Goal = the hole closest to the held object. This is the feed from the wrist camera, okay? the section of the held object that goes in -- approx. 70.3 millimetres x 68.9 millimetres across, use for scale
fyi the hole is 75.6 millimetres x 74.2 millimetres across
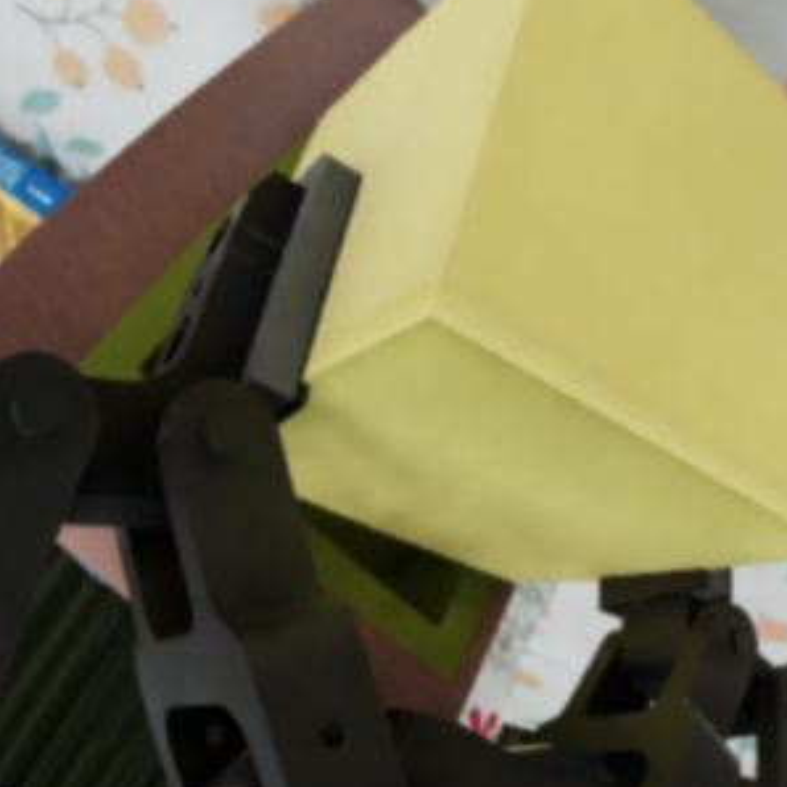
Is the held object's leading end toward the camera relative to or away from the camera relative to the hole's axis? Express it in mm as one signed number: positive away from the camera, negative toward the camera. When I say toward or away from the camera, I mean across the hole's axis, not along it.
-4.0
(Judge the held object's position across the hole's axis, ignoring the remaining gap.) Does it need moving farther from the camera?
Yes.
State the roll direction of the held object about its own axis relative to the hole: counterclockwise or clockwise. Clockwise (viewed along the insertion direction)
counterclockwise
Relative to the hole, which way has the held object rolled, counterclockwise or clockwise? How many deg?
counterclockwise, 17°
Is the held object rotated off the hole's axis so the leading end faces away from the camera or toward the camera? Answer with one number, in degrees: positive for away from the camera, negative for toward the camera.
6
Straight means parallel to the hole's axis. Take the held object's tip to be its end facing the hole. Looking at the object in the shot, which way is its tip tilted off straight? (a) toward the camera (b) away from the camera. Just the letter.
b
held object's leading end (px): (412, 350)
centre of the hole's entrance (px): (385, 369)
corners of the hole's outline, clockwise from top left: (345, 138), (558, 369), (438, 629), (136, 369)
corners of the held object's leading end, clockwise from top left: (313, 116), (576, 285), (517, 584), (178, 445)
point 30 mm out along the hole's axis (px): (484, 322)
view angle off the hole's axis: 40°
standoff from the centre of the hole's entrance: 14.2 mm
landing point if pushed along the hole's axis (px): (369, 371)
